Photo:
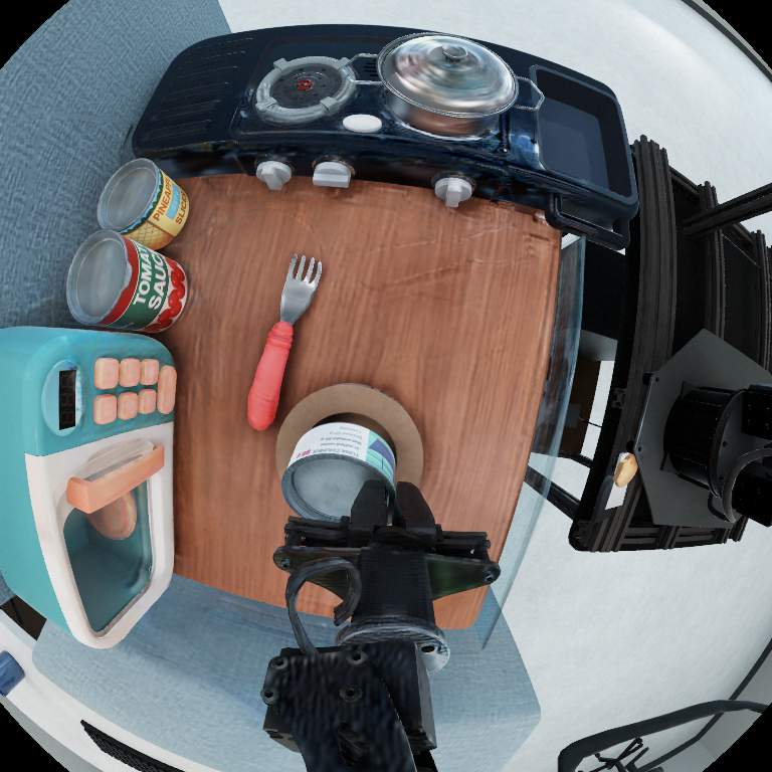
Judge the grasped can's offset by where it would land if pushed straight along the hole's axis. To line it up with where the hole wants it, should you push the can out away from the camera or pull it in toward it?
Push out

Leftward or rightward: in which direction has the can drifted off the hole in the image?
Leftward

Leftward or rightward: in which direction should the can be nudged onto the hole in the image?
Rightward

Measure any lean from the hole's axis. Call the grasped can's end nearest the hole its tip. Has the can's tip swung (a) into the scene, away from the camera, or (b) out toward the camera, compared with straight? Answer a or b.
b
